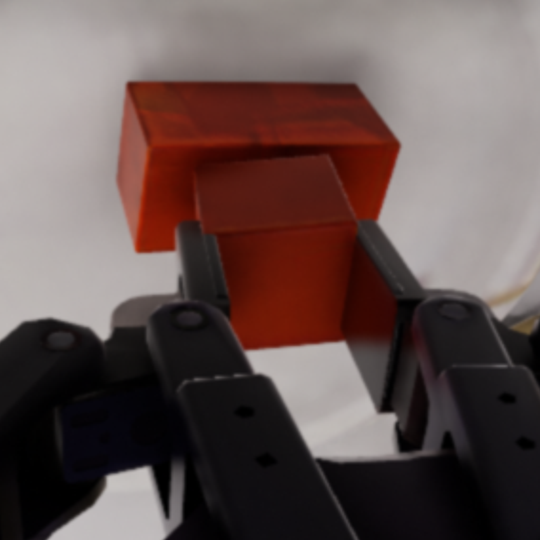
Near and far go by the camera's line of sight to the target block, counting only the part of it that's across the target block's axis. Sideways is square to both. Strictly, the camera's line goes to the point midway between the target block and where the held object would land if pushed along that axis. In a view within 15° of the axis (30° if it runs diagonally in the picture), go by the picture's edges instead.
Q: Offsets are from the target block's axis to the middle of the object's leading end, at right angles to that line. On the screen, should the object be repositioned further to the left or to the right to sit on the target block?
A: It should be repositioned further to the right.
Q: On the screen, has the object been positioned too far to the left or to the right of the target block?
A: It has been positioned too far to the left.
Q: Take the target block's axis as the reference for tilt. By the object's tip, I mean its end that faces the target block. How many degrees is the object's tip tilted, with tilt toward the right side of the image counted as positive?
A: 6°
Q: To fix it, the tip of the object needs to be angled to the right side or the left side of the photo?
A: It needs to be angled to the left side.
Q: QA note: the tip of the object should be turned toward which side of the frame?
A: Left
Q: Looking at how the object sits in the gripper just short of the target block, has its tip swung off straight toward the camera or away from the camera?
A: Its tip has swung 11° away from the camera.
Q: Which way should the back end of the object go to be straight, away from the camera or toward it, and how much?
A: Away from the camera, 11 degrees.
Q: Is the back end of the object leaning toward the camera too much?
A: Yes
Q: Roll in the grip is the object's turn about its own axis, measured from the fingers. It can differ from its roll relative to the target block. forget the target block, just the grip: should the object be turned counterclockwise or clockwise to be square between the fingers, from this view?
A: clockwise
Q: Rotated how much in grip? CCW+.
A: +6°
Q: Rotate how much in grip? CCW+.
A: -6°
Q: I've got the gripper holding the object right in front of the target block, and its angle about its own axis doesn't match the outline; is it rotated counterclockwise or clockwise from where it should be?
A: It's rotated 10° counterclockwise from where it should be.
